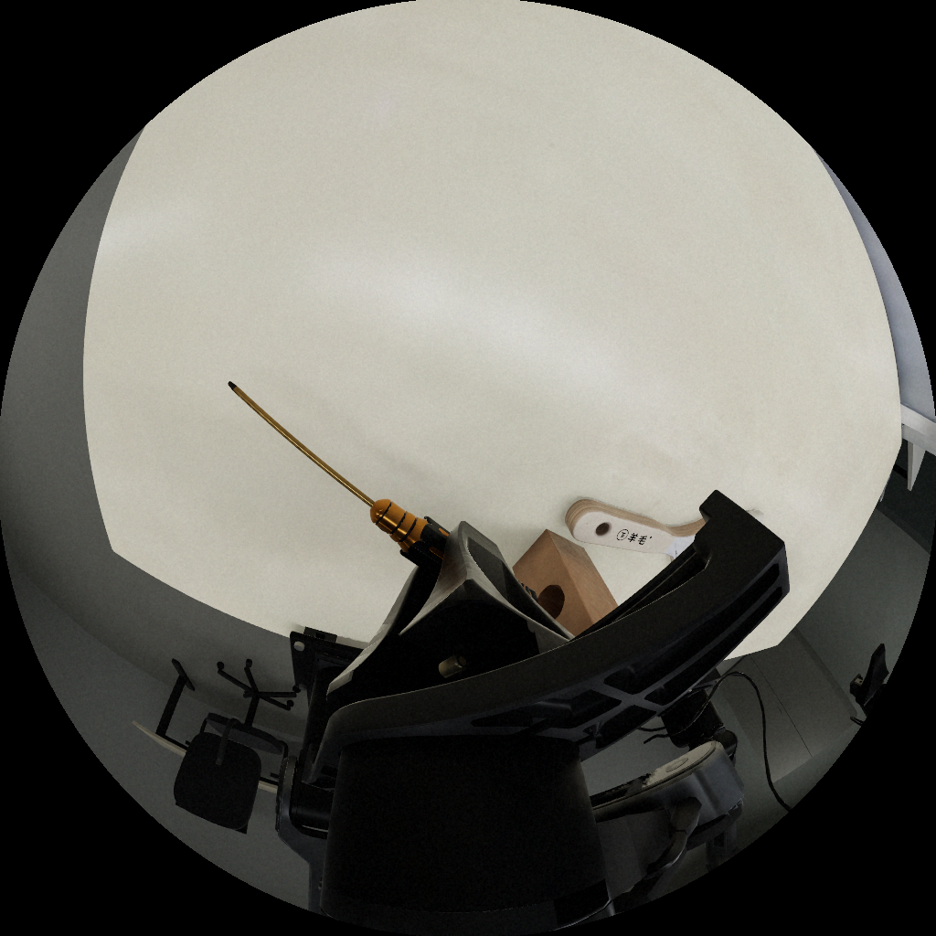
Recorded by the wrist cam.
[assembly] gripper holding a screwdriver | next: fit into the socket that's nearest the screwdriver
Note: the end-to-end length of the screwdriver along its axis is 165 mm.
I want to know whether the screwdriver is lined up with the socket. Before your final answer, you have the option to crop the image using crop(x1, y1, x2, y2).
crop(340, 390, 660, 710)
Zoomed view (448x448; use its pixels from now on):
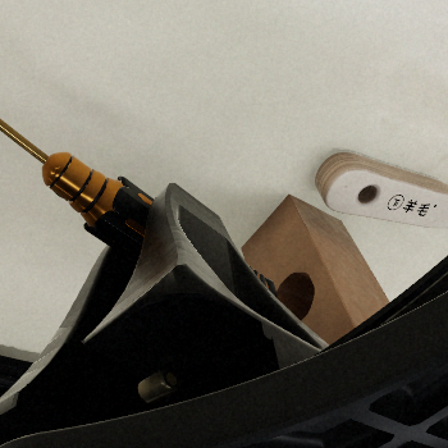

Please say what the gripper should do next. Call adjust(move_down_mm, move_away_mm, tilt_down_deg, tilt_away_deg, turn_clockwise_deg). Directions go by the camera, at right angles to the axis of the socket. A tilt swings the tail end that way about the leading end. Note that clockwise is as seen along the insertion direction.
adjust(-6.3, 15.7, 11, 1, 0)

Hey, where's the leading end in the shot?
(257, 304)

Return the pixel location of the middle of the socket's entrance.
(293, 298)

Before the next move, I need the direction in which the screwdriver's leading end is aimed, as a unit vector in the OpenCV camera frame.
[0.74, 0.62, 0.26]

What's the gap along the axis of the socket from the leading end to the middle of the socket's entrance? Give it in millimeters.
29 mm

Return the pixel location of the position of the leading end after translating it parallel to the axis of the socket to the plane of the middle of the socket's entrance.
(312, 321)

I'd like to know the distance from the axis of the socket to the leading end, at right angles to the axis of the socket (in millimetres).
17 mm
